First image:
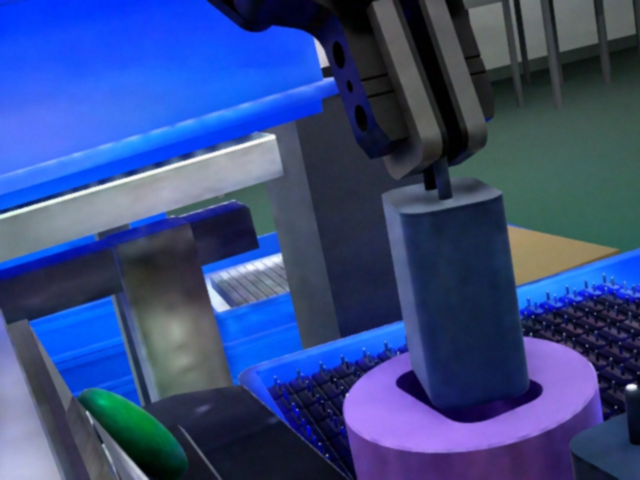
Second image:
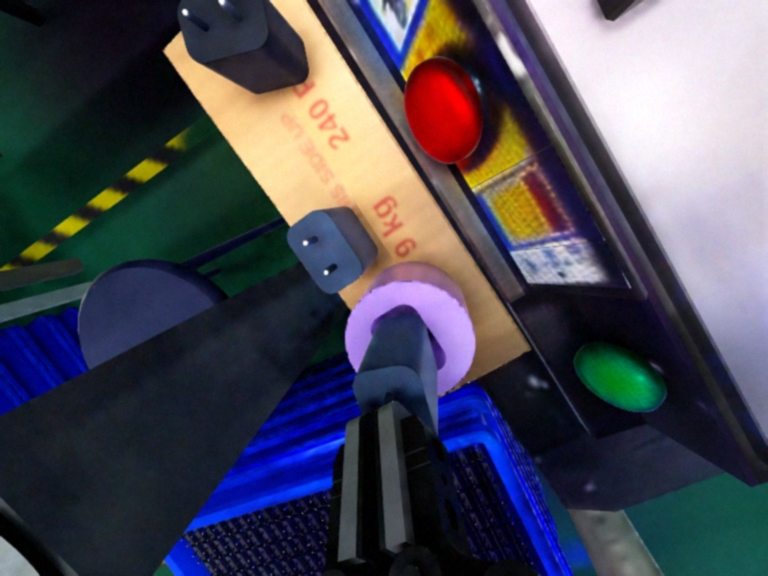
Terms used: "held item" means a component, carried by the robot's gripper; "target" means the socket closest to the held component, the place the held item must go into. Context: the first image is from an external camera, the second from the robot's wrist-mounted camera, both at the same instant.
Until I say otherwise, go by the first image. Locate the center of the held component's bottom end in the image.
(467, 377)

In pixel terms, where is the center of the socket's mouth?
(465, 385)

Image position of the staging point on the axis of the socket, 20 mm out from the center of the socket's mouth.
(452, 310)

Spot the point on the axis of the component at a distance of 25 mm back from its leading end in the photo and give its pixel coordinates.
(452, 283)

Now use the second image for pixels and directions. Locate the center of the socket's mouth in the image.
(408, 344)

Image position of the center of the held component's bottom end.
(406, 349)

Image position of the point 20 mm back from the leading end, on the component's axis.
(402, 372)

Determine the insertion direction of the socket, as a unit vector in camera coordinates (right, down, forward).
[0.14, -0.27, 0.95]

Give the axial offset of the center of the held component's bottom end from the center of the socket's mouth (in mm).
1

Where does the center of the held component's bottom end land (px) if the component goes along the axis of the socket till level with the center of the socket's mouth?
(407, 349)

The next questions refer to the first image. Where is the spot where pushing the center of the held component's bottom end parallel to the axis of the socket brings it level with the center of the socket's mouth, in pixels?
(468, 380)

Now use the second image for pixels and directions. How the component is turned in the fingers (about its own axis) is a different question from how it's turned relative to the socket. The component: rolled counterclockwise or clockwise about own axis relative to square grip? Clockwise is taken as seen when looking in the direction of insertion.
Clockwise

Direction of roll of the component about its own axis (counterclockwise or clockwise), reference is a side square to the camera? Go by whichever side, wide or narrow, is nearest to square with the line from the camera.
Counterclockwise

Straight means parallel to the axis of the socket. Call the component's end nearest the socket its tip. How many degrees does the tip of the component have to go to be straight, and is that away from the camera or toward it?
2°, away from the camera

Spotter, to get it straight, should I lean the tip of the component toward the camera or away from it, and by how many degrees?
Away from the camera, 2°

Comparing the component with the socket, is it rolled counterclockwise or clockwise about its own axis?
Clockwise

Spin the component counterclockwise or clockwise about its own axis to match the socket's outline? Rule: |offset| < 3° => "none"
Counterclockwise

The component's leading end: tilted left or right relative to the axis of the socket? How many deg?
0°

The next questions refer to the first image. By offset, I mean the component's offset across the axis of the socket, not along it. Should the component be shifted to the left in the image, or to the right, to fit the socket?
It should be shifted to the left.

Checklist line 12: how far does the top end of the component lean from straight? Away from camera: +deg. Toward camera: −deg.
2°

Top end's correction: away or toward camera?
toward
